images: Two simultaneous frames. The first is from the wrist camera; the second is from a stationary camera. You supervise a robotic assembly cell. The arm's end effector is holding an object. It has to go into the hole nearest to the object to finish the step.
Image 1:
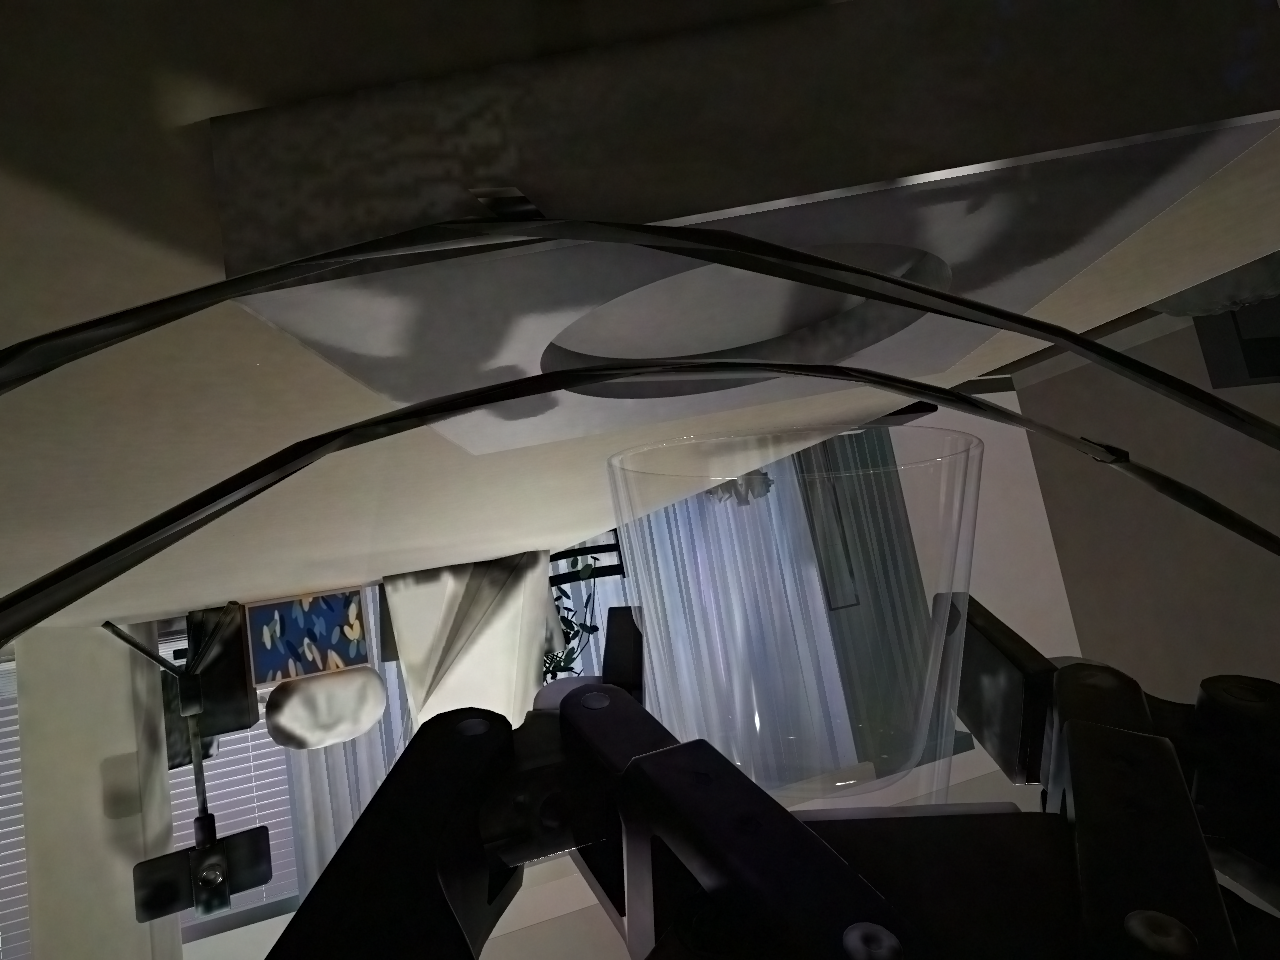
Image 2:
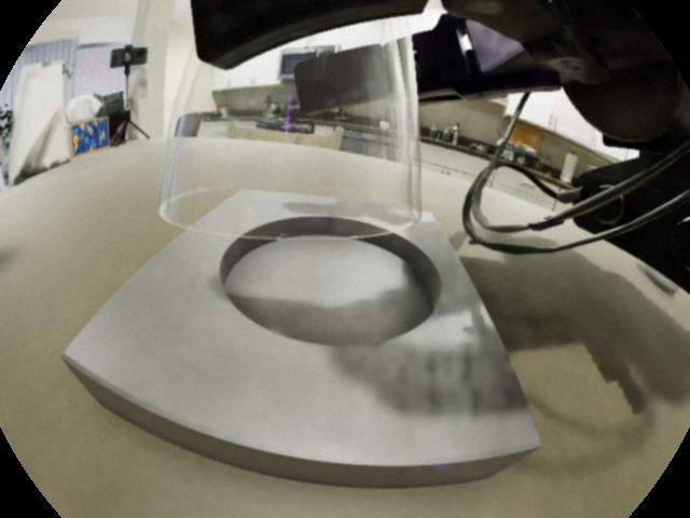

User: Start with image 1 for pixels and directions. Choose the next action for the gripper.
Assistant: Tilt the object's rear end 9 degrees right, pivoting on its leading end. Move the object 4.3 mm left and 15.3 mm toward the camera. Then guide it straight in.
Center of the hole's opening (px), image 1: [739, 339]
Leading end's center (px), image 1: [785, 456]
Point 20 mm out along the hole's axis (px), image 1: [759, 438]
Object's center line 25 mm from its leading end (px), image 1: [791, 576]
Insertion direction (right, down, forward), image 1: [-0.17, -0.98, 0.14]
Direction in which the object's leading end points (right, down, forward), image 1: [-0.03, -0.99, 0.11]
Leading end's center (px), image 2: [289, 199]
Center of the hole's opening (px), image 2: [332, 259]
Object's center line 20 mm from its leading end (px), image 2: [294, 132]
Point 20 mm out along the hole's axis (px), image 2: [338, 205]
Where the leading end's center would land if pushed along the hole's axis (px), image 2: [288, 263]
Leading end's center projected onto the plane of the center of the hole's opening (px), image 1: [764, 355]
